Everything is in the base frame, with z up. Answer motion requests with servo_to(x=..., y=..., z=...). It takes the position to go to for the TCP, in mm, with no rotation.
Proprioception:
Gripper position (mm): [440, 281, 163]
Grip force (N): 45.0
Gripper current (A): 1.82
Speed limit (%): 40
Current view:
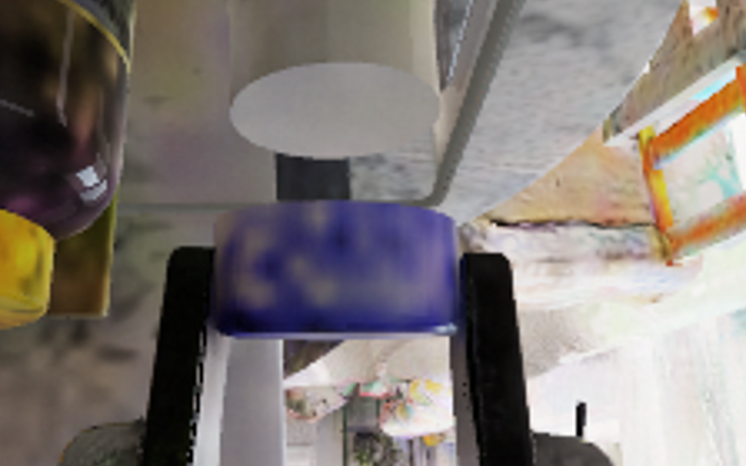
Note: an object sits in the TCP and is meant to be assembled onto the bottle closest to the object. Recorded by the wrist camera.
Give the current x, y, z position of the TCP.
[440, 281, 163]
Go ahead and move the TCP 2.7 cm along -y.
servo_to(x=440, y=254, z=163)
